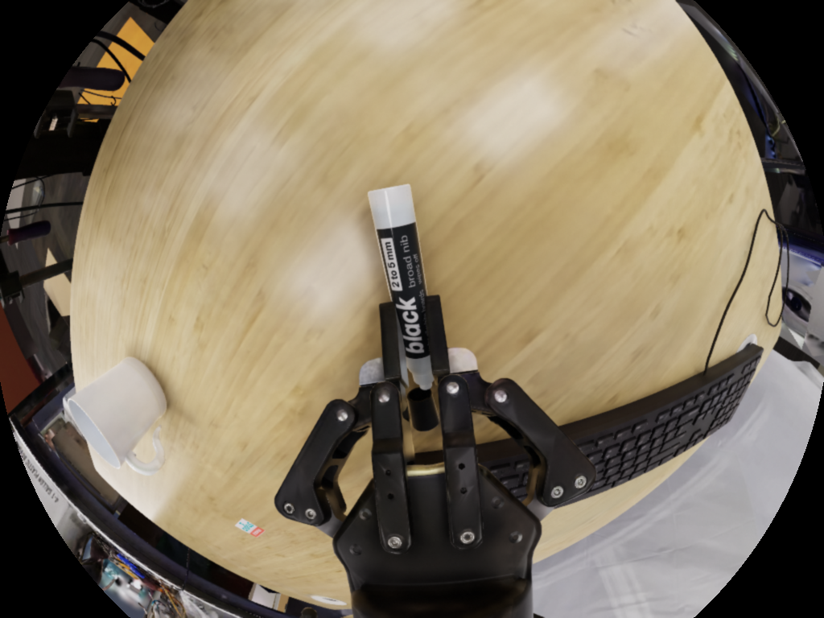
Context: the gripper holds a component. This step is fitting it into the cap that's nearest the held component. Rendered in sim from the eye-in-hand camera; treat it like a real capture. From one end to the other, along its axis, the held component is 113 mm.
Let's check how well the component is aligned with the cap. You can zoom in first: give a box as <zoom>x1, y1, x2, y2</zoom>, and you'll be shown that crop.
<zoom>380, 320, 480, 420</zoom>
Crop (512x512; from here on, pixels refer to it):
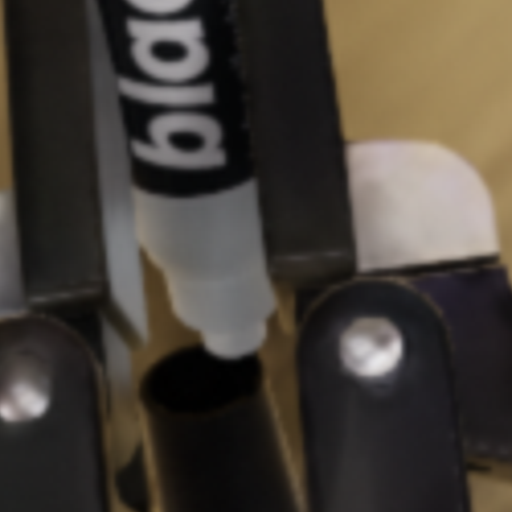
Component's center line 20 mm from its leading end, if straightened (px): (214, 240)
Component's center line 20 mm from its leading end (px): (219, 248)
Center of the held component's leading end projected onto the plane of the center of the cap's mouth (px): (251, 418)

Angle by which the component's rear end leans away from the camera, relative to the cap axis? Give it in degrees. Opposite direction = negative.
-5
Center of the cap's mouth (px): (200, 379)
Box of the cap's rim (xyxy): [147, 346, 254, 414]

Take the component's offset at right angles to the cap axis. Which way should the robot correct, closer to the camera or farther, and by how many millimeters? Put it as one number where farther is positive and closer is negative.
+9.6 mm

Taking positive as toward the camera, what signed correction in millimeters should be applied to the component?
-9.6 mm
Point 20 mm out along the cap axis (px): (169, 241)
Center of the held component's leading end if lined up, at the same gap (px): (193, 348)
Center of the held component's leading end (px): (245, 387)
